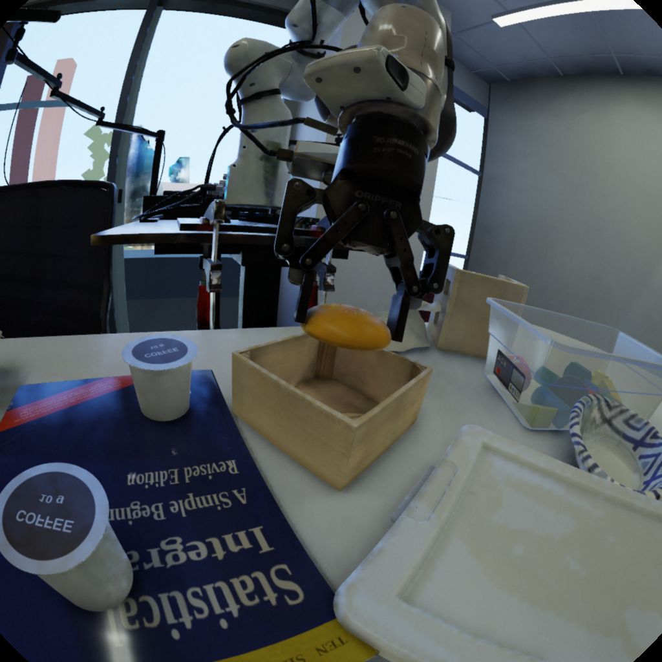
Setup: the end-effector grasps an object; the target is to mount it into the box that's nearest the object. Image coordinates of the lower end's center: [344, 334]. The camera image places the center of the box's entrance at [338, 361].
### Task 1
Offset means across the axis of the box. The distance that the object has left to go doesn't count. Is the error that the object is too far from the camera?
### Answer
No
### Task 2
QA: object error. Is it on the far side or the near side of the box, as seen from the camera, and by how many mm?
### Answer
Near side, 13 mm
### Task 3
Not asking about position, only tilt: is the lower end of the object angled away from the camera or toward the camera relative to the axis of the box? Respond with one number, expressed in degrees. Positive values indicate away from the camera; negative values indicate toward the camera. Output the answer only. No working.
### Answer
-3
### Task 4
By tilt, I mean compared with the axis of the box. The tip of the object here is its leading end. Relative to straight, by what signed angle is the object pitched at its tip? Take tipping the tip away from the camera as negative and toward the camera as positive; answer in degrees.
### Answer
+3°
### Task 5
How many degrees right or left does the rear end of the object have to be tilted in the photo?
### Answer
3° left.
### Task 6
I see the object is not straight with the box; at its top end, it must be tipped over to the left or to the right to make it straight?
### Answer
It must be tipped to the left.
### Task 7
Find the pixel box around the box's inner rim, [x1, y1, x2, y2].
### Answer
[238, 328, 427, 422]
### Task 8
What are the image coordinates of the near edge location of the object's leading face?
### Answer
[342, 349]
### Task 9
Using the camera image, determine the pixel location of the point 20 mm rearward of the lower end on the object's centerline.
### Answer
[350, 310]
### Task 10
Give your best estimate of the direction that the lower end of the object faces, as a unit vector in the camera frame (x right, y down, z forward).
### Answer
[-0.20, 0.94, 0.28]
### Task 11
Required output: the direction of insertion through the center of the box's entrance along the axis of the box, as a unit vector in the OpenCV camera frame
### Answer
[-0.13, 0.93, 0.34]
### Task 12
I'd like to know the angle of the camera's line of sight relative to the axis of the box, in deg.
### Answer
65 deg
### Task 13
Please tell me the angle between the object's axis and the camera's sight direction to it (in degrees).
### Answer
73 deg
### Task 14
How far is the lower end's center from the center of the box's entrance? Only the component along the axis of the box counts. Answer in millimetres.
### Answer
31 mm
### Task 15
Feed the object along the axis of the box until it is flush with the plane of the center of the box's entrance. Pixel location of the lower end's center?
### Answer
[339, 368]
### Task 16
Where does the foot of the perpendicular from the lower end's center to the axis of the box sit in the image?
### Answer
[343, 328]
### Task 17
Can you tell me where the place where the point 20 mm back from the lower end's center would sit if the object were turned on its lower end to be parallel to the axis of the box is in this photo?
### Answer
[348, 310]
